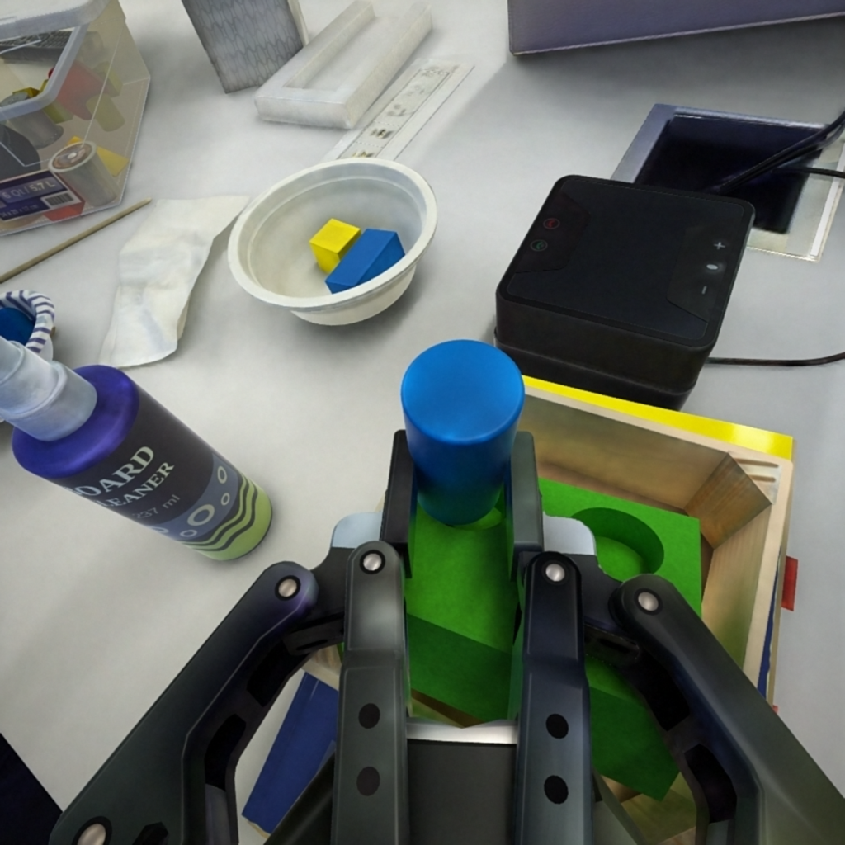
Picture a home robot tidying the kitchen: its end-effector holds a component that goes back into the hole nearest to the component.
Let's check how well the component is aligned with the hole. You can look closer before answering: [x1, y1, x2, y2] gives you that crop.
[330, 190, 660, 520]
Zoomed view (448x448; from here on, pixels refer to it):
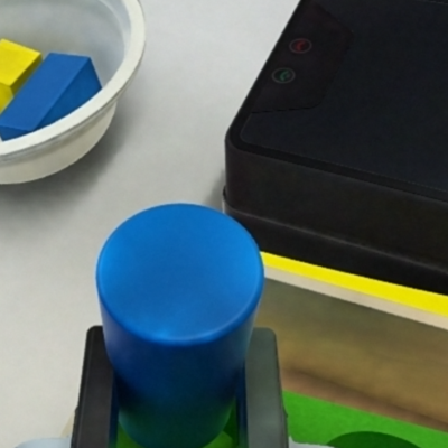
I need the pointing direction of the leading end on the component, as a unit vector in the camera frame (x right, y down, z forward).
[0.05, 0.49, 0.87]
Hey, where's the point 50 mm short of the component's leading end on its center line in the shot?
x=177, y=294
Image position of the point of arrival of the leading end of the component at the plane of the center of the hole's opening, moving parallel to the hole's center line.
x=172, y=420
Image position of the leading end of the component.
x=172, y=399
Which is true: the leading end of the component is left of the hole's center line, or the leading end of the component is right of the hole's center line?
Left
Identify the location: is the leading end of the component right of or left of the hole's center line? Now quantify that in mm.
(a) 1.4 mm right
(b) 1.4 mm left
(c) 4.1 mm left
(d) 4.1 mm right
c
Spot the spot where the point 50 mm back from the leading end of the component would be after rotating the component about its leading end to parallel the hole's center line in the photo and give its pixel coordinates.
x=179, y=214
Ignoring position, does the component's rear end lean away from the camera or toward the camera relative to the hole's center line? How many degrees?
Toward, 28°
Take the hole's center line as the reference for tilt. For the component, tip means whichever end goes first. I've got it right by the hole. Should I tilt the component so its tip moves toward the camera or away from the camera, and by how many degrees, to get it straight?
Tip toward the camera, 28°
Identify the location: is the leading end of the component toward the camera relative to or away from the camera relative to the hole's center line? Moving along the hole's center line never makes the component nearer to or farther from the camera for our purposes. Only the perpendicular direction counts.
Toward
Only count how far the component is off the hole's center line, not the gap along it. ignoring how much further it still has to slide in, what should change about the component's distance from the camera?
make it farther
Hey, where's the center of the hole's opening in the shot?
x=188, y=419
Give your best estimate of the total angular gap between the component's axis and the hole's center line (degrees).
28°
